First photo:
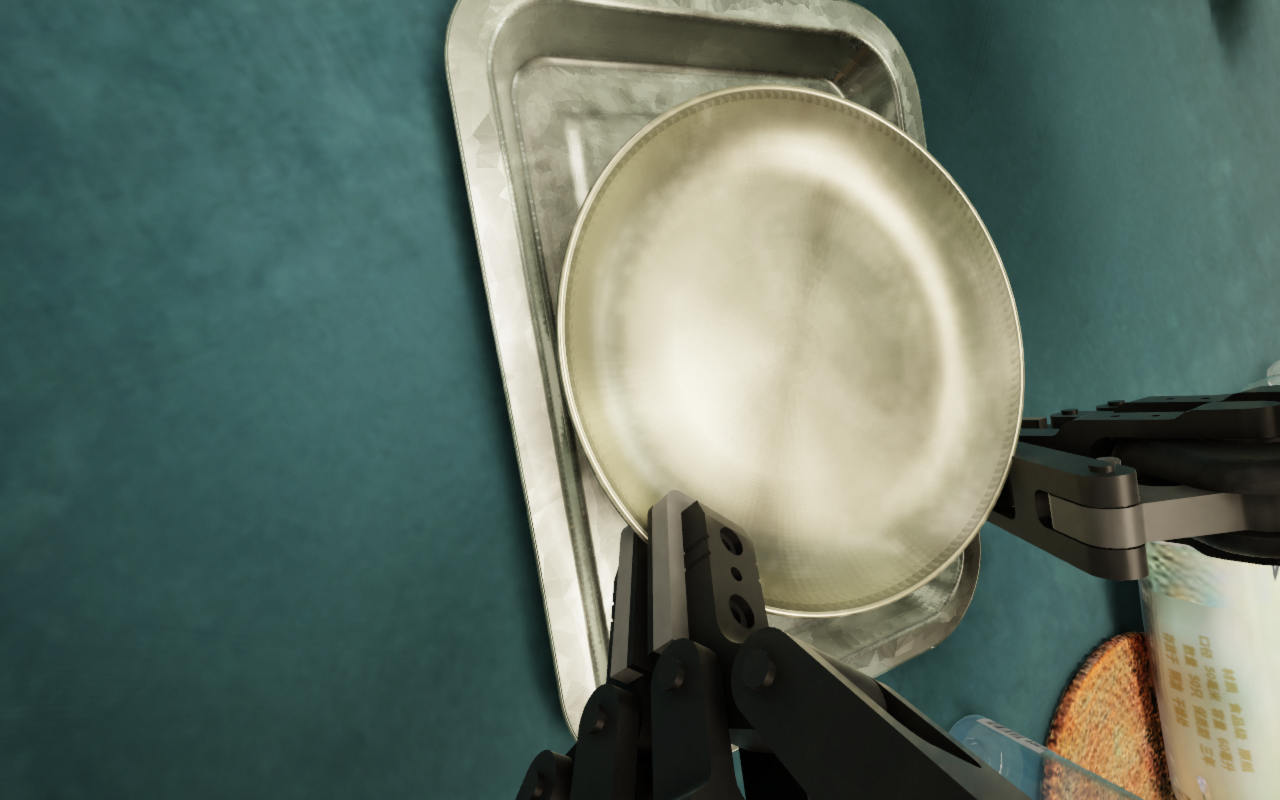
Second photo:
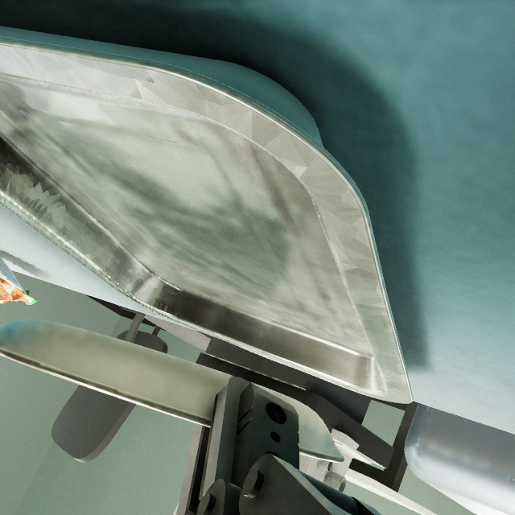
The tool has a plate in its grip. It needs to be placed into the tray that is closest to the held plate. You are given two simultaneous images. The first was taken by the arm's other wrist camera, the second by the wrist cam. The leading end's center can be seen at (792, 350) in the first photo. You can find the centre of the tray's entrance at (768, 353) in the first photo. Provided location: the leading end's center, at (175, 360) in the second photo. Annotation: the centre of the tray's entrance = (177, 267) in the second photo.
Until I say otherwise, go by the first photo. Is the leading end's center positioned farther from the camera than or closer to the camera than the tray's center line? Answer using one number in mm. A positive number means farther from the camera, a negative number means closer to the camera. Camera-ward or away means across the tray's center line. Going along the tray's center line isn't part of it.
-18

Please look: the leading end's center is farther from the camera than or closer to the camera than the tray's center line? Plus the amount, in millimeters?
18 mm closer

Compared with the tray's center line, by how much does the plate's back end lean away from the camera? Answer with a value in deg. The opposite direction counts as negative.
-6

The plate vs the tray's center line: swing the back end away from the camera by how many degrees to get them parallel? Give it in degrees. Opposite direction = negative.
6
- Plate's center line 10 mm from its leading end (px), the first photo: (813, 343)
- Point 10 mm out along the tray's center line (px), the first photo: (786, 350)
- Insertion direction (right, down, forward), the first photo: [-0.41, 0.02, 0.91]
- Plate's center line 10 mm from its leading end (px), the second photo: (166, 386)
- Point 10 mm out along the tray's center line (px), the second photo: (166, 289)
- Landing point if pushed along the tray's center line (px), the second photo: (214, 280)
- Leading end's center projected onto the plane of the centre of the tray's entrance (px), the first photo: (725, 361)
